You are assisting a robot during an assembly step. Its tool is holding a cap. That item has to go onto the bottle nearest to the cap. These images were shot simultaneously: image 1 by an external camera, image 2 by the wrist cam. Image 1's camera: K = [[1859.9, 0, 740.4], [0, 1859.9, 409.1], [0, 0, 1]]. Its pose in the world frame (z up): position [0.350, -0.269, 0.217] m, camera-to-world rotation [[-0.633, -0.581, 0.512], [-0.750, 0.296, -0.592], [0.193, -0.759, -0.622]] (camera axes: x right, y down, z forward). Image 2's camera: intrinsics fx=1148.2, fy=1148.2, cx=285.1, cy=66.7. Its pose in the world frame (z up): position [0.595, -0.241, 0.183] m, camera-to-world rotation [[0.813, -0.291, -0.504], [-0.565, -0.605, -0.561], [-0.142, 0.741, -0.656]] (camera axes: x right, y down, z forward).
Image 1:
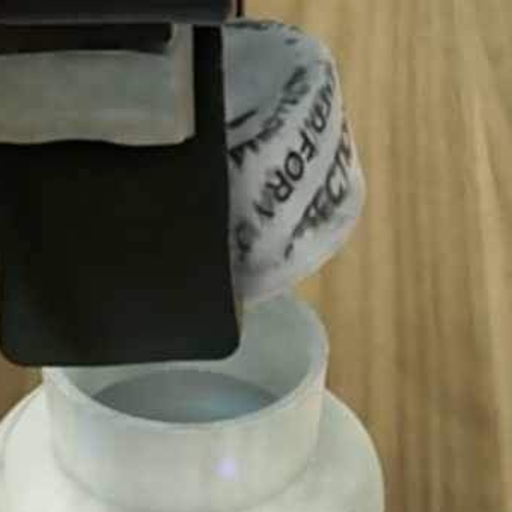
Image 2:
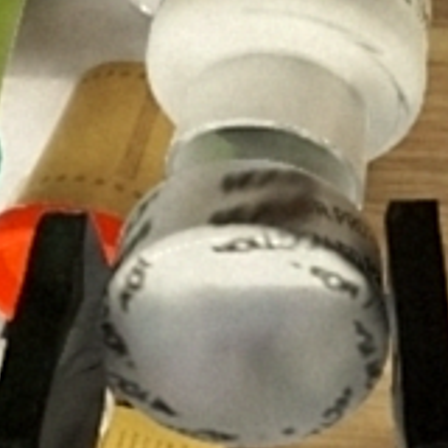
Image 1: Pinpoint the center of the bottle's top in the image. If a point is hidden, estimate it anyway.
(187, 340)
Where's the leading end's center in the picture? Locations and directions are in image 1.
(194, 243)
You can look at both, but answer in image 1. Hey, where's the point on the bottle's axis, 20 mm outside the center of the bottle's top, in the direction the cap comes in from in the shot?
(188, 191)
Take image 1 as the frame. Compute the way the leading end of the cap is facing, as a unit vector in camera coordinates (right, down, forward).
[0.14, 0.81, 0.57]
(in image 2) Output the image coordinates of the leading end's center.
(249, 261)
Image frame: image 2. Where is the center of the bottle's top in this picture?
(263, 184)
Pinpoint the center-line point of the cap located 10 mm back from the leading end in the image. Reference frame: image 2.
(245, 308)
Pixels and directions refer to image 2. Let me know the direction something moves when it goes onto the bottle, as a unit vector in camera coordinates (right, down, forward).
[0.14, -0.74, 0.66]
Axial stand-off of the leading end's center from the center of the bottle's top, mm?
13.4 mm
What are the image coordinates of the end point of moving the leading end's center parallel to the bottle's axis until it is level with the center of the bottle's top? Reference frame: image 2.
(263, 186)
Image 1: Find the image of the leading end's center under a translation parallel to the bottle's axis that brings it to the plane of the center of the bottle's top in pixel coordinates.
(193, 340)
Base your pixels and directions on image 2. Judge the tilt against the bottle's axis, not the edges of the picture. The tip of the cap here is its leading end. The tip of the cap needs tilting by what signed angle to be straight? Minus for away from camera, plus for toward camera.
+19°
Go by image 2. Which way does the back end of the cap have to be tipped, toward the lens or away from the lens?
Away from the lens
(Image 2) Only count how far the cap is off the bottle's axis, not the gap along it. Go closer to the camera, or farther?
Closer.
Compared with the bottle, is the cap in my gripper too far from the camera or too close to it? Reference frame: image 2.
It's too far from the camera.
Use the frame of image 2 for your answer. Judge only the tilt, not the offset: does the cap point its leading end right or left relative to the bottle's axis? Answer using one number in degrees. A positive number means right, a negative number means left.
-3
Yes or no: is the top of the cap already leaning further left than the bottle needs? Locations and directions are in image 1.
yes
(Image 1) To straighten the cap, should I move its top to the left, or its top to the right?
Top to the right
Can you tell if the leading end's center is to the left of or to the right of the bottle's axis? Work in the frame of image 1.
Right
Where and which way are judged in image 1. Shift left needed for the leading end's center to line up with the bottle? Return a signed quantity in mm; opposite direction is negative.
0.6
